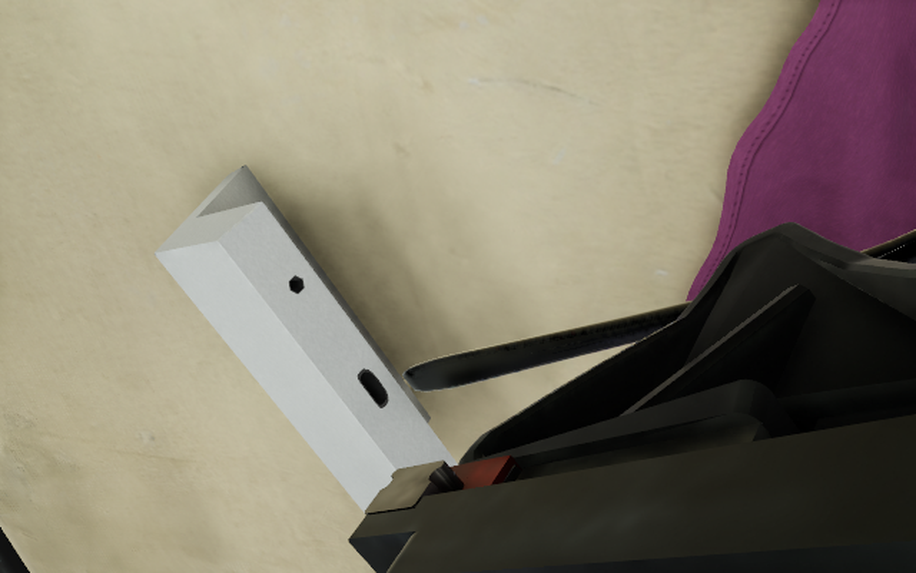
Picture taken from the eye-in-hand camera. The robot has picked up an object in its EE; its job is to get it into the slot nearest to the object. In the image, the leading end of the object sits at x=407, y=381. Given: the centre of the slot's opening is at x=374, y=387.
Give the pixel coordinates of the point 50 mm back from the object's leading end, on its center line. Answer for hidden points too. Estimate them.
x=532, y=349
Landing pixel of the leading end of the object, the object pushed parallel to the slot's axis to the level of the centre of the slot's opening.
x=397, y=381
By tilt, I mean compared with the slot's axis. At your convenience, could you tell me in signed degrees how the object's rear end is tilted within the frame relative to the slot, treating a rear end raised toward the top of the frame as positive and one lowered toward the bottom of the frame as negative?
+9°
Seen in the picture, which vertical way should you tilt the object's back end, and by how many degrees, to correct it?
Down, 9°
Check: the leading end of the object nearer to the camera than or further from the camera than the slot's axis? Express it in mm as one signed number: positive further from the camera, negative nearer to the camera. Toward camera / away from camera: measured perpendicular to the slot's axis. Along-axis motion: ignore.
7
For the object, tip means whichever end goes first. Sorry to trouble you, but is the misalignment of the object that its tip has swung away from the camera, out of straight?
Yes
